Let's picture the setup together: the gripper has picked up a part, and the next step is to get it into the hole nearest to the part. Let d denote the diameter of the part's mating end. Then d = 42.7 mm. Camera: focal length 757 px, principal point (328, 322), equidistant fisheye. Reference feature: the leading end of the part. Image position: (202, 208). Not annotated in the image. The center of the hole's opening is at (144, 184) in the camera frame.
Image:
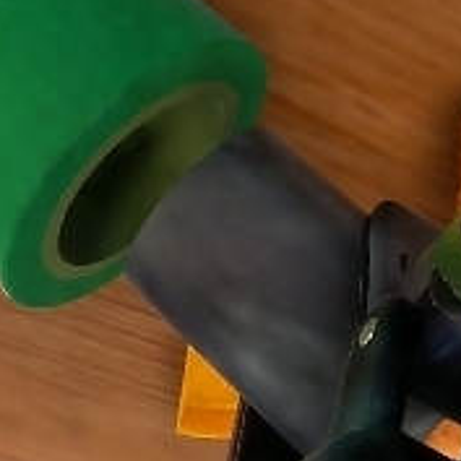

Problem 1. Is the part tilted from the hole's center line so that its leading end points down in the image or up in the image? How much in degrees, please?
Down, 1°

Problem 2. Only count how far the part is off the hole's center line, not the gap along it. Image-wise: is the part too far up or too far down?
Too far up

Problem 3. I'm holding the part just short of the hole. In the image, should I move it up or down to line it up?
down

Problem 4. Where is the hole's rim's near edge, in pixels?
(109, 151)

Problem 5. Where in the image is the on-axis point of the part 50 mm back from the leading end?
(384, 379)

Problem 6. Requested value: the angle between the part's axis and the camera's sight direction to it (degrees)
72°

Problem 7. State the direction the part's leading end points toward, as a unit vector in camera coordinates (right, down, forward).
[-0.73, -0.68, 0.08]

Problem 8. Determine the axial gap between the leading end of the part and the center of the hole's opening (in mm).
13.9 mm

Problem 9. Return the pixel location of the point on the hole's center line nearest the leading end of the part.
(188, 228)

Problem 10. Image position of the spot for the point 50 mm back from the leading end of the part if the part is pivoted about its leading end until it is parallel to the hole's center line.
(380, 382)

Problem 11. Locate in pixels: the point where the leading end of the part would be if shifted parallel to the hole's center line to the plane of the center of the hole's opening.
(157, 164)

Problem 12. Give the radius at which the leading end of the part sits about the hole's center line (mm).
5.5 mm
